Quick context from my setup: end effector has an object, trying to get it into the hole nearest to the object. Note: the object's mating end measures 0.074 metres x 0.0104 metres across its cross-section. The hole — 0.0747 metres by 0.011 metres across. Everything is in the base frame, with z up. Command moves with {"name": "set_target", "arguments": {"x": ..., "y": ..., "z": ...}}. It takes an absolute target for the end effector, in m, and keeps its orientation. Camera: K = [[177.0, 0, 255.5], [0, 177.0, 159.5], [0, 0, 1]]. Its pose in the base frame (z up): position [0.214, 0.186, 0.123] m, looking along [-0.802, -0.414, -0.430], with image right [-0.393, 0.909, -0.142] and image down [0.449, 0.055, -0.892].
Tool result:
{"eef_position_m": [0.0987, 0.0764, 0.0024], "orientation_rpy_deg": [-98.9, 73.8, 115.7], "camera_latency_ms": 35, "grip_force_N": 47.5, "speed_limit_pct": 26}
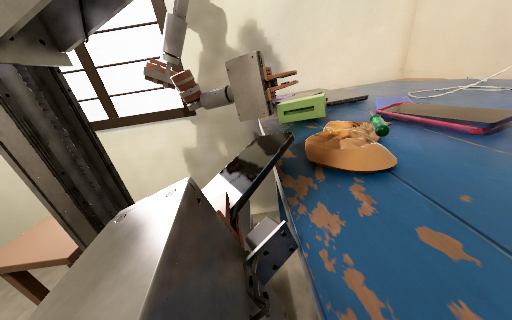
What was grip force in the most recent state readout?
47.5 N
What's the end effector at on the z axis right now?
0.0024
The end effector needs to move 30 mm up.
{"name": "set_target", "arguments": {"x": 0.0987, "y": 0.0764, "z": 0.0324}}
